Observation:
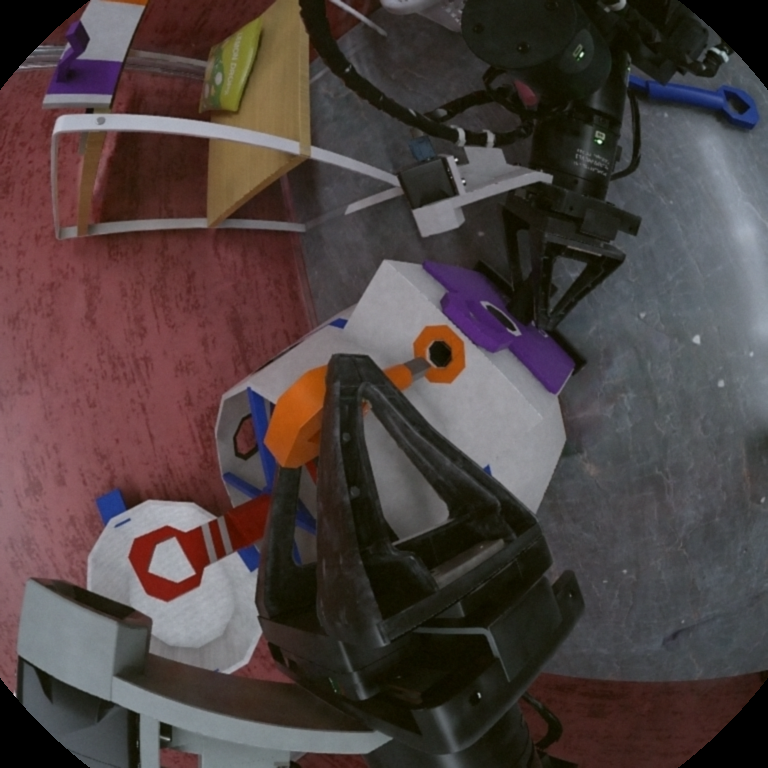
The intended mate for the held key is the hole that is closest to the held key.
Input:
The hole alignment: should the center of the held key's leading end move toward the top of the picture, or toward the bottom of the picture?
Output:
up
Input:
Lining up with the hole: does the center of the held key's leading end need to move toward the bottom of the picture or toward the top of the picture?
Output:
up
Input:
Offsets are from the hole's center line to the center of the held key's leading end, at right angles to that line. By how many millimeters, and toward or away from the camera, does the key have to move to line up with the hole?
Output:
2.2 mm toward the camera.
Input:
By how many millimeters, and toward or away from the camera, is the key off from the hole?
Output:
2.2 mm away from the camera.
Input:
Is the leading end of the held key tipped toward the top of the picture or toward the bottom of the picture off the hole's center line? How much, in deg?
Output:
5° up
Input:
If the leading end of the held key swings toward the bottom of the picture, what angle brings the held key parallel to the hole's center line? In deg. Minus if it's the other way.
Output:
5
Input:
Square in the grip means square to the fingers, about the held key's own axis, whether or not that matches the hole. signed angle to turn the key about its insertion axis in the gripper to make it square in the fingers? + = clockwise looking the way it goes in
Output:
+11°
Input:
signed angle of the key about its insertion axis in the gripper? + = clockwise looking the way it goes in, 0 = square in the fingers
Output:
-11°
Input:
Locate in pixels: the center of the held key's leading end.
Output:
(424, 365)
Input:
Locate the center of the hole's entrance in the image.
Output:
(438, 354)
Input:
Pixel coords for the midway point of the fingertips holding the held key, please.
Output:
(319, 394)
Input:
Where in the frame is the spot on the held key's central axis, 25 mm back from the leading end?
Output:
(397, 378)
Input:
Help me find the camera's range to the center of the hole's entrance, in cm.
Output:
18.4 cm
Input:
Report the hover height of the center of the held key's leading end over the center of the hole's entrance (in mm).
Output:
13.0
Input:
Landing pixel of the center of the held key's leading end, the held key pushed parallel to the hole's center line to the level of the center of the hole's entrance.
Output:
(436, 361)
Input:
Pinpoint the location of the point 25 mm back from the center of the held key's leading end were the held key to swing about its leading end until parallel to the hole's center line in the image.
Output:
(396, 374)
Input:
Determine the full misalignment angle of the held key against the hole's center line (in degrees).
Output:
5
